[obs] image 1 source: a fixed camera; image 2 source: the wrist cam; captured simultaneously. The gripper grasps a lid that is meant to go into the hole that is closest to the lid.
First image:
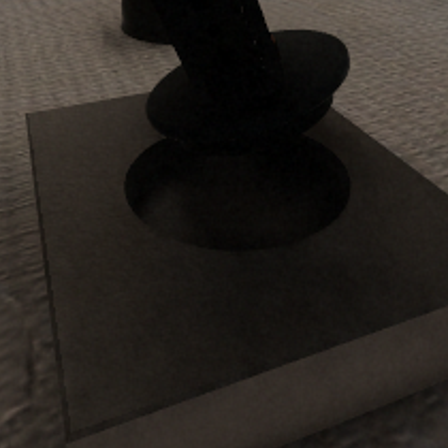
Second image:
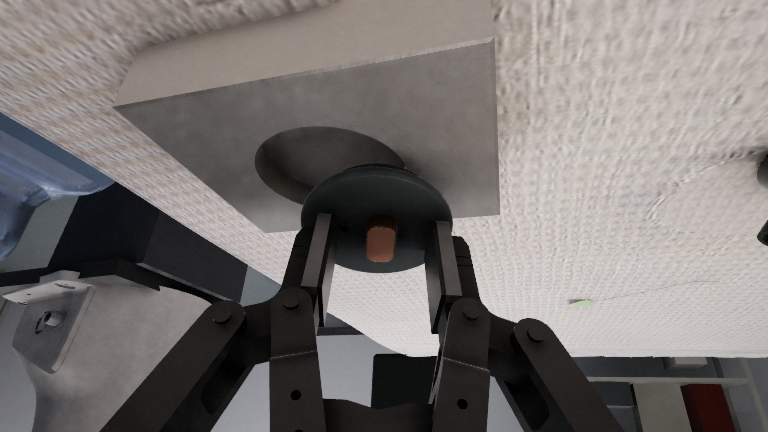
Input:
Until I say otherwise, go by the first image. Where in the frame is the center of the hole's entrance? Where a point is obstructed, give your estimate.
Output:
(236, 174)
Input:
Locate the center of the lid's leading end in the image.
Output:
(252, 110)
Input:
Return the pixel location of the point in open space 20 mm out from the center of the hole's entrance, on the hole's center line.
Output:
(236, 111)
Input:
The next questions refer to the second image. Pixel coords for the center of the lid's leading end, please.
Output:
(377, 207)
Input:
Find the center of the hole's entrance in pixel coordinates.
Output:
(332, 175)
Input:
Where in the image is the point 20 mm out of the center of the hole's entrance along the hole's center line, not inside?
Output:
(327, 218)
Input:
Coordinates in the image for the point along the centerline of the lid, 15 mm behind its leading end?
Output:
(376, 235)
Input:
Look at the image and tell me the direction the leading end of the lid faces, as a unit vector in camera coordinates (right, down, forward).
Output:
[0.03, -0.73, 0.68]
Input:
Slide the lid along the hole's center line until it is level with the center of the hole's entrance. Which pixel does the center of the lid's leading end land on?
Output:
(378, 187)
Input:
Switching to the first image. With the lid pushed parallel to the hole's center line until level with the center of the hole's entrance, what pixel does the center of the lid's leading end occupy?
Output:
(252, 139)
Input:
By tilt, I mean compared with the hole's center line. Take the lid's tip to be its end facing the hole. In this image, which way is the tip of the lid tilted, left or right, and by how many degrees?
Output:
Right, 16 degrees
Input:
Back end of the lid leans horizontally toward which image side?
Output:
Left
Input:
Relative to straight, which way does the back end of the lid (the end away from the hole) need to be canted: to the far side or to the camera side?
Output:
Far side
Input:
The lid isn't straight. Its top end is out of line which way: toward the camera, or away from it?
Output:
toward
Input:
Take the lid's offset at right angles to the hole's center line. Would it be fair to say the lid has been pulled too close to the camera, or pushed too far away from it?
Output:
pushed
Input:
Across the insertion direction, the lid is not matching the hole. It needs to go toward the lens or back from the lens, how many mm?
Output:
Toward the lens, 20.4 mm.
